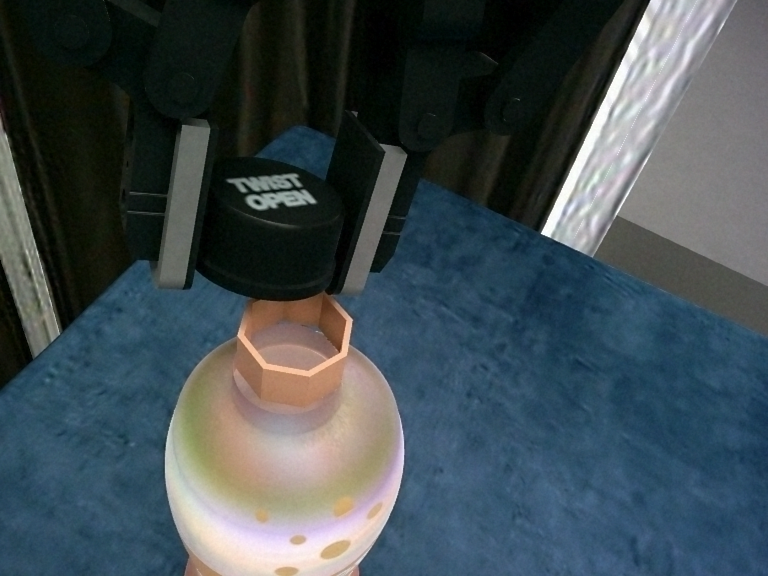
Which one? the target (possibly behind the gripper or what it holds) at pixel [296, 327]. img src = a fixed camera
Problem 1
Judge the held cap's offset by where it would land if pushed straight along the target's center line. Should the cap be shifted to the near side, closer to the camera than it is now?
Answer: Yes
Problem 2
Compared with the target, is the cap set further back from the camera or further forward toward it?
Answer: Further back
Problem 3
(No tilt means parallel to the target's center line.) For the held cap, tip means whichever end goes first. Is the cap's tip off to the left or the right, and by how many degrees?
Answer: The left, 8°
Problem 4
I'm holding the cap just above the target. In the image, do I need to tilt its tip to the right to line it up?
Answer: Yes
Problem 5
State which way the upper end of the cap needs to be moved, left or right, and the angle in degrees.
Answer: Left, 8 degrees
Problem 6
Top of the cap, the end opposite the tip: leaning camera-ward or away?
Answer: Away
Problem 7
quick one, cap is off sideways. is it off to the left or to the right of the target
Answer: to the left
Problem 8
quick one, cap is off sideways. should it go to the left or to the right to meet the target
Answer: to the right
